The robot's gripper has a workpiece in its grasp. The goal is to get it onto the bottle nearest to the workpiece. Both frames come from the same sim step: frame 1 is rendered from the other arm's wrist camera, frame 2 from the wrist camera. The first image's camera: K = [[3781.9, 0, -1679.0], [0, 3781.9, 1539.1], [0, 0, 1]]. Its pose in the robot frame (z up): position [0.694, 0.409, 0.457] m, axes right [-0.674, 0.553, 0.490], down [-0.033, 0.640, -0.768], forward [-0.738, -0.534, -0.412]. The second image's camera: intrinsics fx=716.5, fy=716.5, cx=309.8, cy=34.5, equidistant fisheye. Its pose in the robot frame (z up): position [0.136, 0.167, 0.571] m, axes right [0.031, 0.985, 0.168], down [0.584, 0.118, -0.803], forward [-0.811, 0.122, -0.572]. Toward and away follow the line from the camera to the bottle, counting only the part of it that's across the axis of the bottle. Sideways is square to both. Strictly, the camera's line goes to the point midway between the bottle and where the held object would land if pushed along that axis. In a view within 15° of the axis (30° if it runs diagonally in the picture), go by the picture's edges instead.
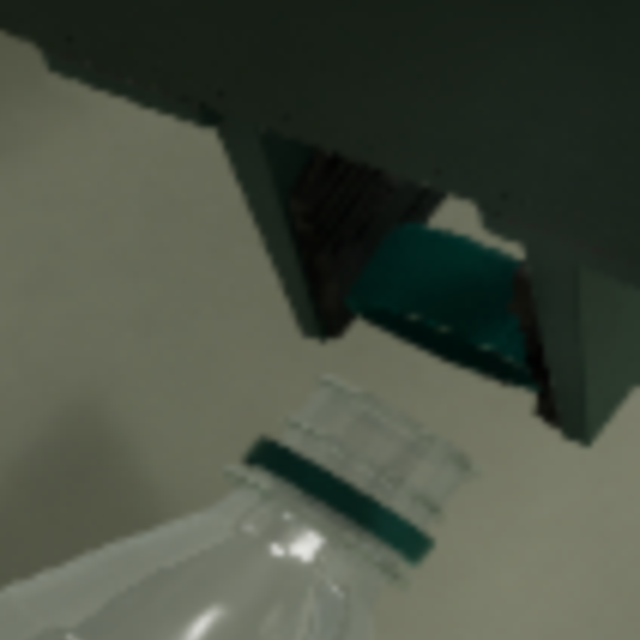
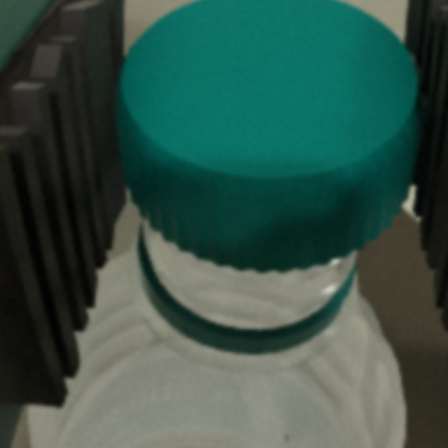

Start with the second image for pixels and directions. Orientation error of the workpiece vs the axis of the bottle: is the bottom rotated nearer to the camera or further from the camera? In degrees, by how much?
further, 1 deg
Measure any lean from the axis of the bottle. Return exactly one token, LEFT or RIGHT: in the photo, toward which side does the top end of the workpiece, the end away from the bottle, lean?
LEFT
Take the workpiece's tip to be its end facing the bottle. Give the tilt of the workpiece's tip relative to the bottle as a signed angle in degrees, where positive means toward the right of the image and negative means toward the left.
+7°
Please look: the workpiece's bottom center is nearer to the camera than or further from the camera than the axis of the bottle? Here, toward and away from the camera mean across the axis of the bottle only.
nearer
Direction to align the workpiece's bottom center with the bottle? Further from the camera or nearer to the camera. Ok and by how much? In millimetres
further, 5 mm
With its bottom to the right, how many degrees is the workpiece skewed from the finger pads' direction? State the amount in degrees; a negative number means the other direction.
0
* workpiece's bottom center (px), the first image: x=447, y=346
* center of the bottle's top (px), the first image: x=402, y=421
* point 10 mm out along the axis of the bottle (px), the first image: x=450, y=361
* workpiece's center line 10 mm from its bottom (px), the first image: x=489, y=280
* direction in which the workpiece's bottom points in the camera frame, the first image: [-0.41, 0.84, 0.35]
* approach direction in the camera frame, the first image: [-0.49, 0.77, 0.41]
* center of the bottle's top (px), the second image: x=258, y=189
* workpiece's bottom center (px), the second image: x=269, y=153
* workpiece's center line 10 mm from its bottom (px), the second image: x=269, y=83
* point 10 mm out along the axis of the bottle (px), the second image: x=268, y=132
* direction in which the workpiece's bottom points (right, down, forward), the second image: [-0.04, 0.81, 0.59]
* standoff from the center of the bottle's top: 11 mm
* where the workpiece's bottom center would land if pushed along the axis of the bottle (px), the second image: x=257, y=217
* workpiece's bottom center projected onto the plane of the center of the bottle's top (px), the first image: x=393, y=413
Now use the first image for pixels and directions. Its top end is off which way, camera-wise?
Away from the camera.
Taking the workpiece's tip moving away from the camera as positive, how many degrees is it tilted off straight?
-2°
